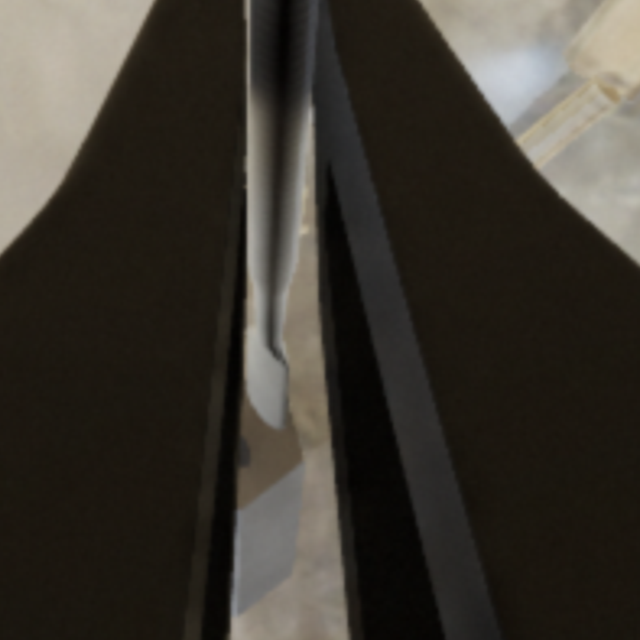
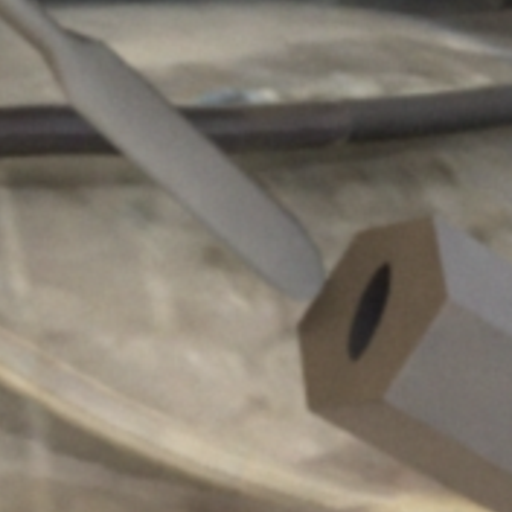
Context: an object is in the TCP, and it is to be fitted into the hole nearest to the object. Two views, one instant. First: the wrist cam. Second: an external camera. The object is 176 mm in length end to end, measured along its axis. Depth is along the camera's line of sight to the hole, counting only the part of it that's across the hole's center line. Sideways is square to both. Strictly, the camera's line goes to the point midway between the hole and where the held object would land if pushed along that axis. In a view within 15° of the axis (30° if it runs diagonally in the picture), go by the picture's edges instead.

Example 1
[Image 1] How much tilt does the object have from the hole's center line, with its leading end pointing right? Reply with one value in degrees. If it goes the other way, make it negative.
0
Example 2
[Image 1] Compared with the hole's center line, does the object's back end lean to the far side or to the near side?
Near side
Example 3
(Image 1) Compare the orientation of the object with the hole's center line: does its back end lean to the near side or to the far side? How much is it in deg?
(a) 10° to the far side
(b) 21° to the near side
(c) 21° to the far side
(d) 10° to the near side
d
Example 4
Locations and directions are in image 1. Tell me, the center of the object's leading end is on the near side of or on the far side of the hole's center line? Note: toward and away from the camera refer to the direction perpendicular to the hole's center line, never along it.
Far side
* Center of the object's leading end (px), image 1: (264, 418)
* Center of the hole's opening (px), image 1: (224, 438)
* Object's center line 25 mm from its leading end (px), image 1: (267, 357)
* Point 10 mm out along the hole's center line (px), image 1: (224, 402)
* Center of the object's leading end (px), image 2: (320, 286)
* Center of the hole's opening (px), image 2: (369, 311)
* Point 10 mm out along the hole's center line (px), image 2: (278, 257)
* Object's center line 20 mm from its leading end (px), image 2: (162, 141)
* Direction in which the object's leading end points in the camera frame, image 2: [0.59, 0.51, 0.62]
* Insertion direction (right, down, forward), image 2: [0.72, 0.40, 0.57]
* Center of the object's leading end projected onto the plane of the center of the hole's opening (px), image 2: (340, 298)
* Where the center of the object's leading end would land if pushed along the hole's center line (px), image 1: (264, 426)
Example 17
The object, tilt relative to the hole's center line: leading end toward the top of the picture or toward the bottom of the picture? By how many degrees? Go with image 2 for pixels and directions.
9° down
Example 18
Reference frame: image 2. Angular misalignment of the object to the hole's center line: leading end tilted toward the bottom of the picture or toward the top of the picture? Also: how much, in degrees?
9° down
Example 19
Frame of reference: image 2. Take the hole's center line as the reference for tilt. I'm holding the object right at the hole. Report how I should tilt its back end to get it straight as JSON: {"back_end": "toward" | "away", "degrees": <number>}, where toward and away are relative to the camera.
{"back_end": "away", "degrees": 4}
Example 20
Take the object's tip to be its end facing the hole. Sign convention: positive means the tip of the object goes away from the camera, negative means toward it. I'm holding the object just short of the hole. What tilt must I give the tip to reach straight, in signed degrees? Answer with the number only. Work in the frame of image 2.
-4
